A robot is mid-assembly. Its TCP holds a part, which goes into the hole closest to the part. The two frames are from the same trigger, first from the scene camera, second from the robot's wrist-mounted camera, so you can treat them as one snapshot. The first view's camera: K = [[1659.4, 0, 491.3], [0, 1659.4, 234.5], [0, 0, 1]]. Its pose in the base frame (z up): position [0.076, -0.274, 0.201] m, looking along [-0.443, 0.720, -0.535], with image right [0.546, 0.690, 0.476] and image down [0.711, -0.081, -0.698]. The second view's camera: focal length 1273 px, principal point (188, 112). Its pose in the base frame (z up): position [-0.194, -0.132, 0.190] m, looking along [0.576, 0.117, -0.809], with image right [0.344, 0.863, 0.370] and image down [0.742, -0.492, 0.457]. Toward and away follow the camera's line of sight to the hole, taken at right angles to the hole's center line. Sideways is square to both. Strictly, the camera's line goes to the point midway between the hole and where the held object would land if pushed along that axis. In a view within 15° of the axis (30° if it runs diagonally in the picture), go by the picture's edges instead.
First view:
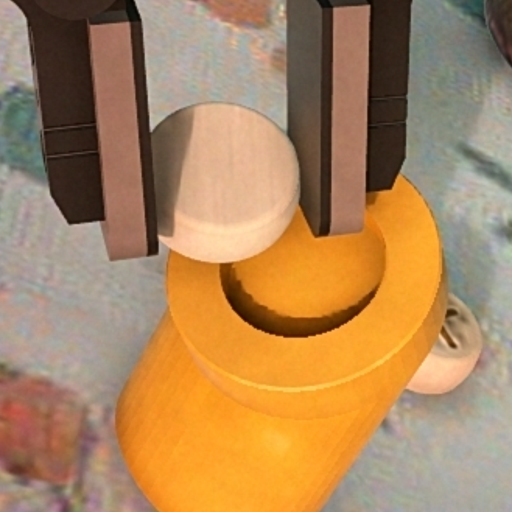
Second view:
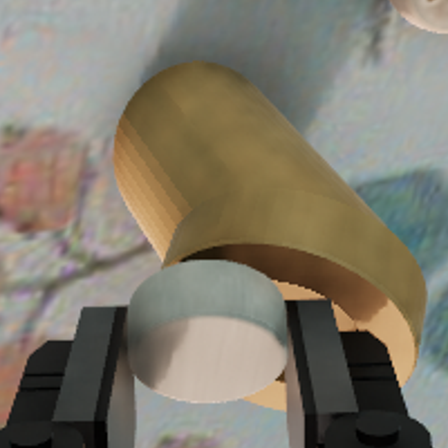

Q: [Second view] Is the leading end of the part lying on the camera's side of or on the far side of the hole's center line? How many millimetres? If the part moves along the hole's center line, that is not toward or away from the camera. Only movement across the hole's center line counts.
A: camera's side, 9 mm

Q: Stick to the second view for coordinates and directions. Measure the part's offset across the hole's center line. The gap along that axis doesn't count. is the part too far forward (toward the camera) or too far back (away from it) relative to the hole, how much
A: too far forward, 9 mm

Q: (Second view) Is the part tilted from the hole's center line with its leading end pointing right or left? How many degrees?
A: left, 16 degrees

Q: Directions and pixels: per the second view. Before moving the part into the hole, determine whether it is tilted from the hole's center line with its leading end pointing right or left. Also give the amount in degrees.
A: left, 16 degrees

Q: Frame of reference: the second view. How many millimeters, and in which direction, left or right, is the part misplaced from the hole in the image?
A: 12 mm, left
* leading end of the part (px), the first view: (216, 199)
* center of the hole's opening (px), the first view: (302, 261)
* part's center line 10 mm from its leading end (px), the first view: (221, 163)
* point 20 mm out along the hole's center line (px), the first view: (279, 194)
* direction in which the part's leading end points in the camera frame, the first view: [-0.21, 0.51, 0.84]
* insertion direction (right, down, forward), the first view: [0.07, 0.49, 0.87]
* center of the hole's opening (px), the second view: (281, 334)
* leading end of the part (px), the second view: (206, 304)
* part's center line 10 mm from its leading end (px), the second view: (208, 361)
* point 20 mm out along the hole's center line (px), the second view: (252, 442)
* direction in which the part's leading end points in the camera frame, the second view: [-0.02, -0.71, 0.71]
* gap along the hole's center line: 6 mm
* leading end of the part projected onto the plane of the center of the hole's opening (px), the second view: (215, 276)
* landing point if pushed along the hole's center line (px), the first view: (224, 217)
